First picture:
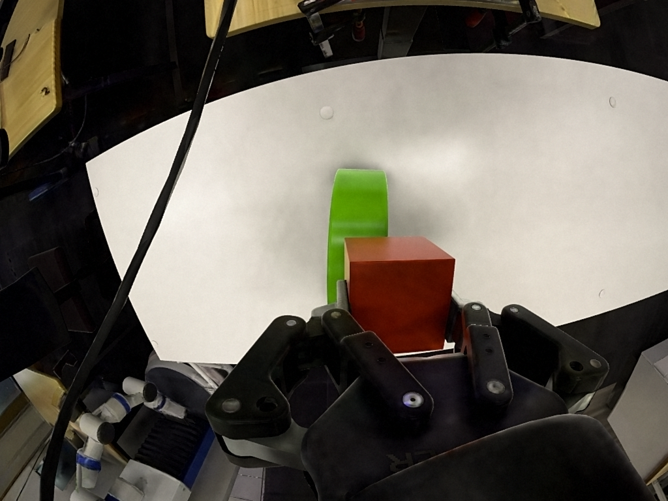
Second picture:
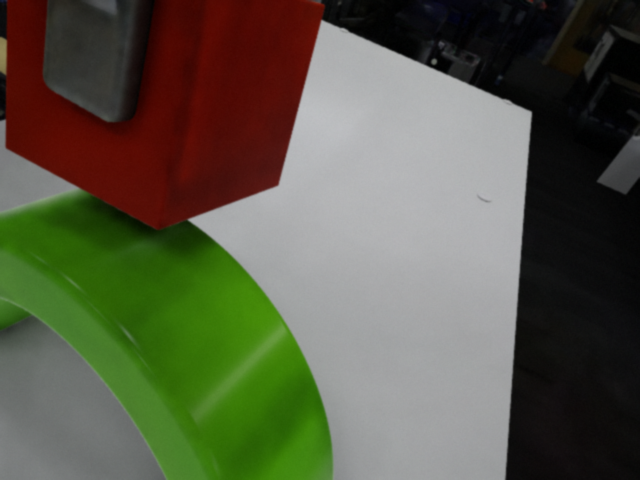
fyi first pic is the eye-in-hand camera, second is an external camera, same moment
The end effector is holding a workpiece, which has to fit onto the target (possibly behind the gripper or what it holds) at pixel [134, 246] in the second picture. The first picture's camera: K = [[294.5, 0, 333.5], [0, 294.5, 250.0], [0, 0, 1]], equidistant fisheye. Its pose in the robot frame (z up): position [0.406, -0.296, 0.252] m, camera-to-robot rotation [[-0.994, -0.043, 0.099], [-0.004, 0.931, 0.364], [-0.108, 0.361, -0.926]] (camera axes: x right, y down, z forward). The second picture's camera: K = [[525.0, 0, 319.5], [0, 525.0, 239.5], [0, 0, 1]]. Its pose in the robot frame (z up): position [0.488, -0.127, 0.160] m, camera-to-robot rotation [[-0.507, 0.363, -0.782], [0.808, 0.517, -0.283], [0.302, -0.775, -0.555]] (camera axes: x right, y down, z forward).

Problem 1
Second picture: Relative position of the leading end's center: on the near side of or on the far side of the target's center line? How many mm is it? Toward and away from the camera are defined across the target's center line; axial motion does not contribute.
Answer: far side, 22.6 mm
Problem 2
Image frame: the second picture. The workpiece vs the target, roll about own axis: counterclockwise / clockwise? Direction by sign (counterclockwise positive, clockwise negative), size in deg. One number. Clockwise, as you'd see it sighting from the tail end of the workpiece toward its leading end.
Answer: +2
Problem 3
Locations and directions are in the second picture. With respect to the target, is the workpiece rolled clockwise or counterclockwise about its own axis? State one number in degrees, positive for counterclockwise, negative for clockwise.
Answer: +2
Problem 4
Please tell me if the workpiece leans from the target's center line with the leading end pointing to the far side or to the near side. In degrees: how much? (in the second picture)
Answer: near side, 10°
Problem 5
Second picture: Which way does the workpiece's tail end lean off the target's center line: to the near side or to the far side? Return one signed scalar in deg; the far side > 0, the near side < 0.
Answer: +10
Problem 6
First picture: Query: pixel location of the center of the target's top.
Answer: (355, 286)
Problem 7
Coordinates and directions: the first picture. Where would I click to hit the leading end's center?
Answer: (383, 275)
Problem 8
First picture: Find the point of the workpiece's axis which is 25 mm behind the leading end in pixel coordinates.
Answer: (391, 289)
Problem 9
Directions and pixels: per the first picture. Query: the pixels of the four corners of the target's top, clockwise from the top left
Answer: (326, 268), (386, 271), (383, 302), (326, 299)
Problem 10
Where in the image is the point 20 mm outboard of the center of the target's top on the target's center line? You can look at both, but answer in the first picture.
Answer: (354, 300)
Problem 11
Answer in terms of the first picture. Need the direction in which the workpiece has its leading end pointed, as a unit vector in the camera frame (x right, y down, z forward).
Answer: [-0.01, -0.25, 0.97]
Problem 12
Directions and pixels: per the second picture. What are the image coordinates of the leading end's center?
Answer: (154, 169)
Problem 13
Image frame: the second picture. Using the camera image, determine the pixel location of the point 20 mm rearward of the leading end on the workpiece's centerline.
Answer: (164, 97)
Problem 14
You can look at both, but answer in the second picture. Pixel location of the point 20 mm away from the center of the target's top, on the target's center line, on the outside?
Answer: (144, 178)
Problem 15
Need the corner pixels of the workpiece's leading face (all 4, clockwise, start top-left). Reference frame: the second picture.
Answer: (3, 148), (151, 128), (279, 186), (158, 231)
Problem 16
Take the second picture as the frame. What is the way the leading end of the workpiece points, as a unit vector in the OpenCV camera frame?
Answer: [-0.26, 0.87, 0.42]
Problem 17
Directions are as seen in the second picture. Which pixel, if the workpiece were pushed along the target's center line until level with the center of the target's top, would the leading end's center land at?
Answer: (150, 197)
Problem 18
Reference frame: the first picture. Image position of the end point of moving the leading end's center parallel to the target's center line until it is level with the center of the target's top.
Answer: (383, 269)
